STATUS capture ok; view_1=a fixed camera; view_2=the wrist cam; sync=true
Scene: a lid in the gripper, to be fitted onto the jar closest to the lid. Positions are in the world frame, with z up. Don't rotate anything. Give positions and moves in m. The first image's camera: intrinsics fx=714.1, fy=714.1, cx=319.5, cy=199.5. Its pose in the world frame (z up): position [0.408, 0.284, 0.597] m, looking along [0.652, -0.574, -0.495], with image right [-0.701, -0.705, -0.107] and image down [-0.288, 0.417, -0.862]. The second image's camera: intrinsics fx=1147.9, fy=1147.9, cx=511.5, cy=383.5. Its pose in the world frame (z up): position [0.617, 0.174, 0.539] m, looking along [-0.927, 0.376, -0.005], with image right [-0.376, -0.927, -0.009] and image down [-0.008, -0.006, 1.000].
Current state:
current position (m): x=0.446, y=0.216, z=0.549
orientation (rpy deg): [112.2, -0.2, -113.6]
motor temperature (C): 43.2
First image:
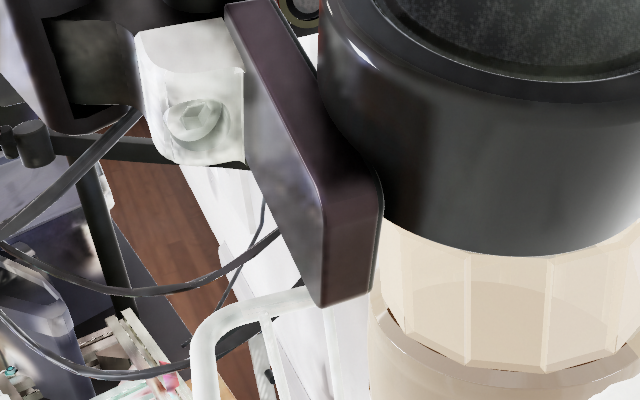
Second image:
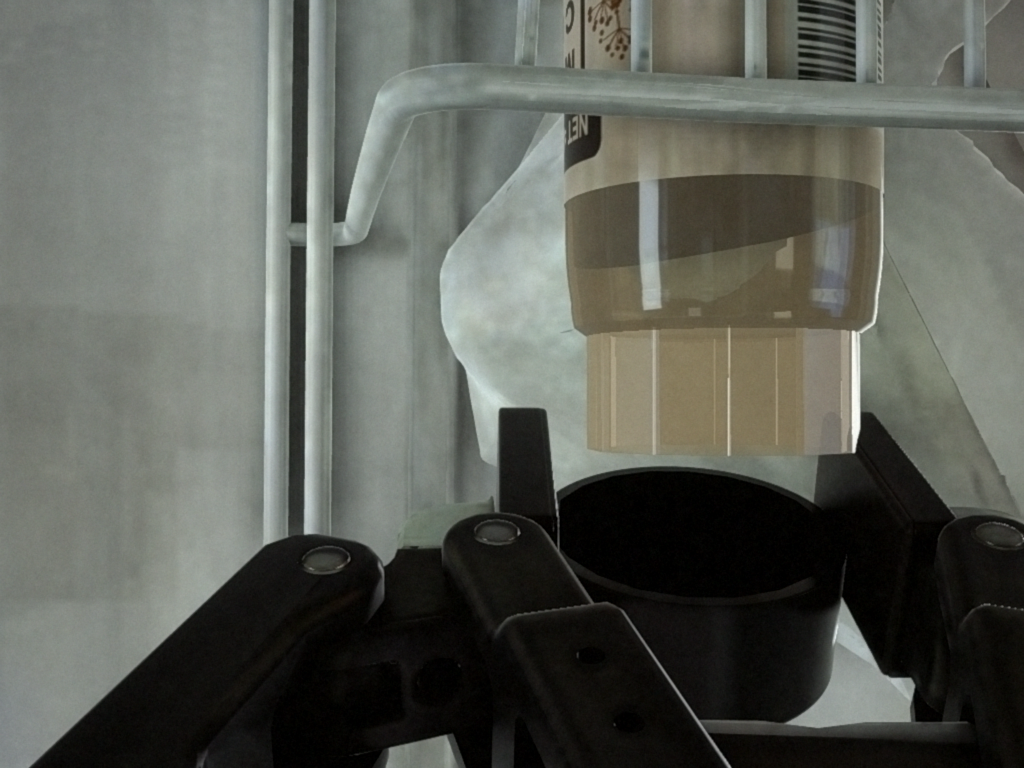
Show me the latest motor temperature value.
43.2 C

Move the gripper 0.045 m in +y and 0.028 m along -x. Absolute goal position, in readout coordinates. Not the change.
x=0.418, y=0.261, z=0.549
